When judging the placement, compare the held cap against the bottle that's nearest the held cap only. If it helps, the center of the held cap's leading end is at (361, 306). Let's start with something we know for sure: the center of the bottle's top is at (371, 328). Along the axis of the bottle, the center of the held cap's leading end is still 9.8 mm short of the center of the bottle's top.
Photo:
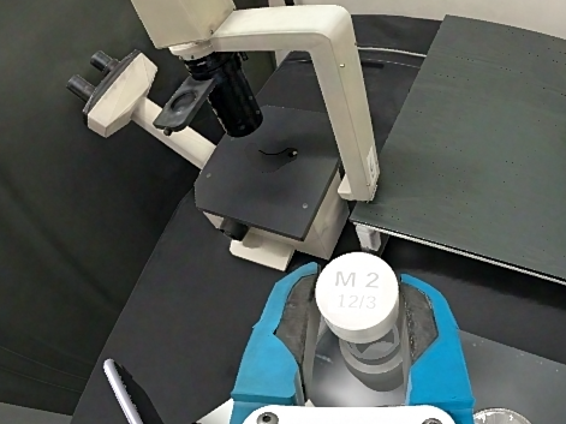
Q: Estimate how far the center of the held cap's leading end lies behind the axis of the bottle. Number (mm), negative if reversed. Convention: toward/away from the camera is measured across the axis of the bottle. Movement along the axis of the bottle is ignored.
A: +11.4
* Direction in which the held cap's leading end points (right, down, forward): [0.17, 0.46, 0.87]
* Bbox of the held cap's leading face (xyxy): [323, 270, 399, 343]
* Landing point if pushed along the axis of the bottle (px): (363, 311)
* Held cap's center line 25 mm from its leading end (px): (356, 290)
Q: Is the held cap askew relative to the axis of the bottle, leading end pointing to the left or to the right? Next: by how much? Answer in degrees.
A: Left, 1°
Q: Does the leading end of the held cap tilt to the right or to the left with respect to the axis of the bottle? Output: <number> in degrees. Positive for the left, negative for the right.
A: +1
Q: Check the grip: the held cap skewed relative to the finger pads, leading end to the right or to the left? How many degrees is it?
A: Right, 2°
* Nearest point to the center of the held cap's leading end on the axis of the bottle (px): (369, 324)
